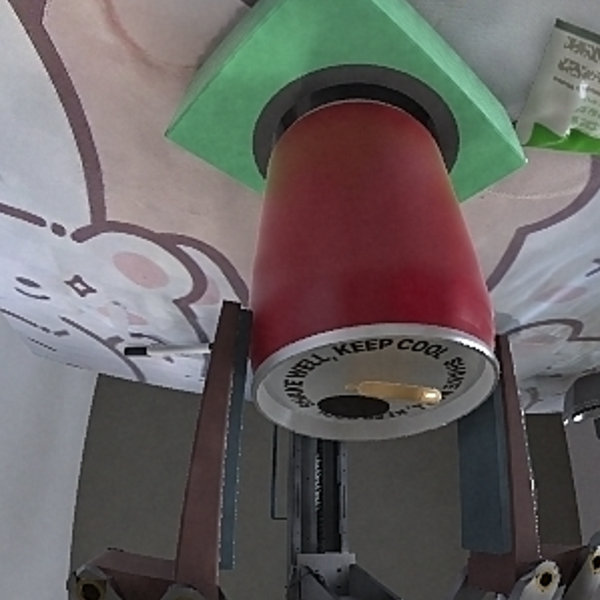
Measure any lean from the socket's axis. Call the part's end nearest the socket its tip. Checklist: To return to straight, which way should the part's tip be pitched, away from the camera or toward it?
The tip should be pitched 8° toward the camera.

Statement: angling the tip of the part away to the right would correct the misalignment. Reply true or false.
true

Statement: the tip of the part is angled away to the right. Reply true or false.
false
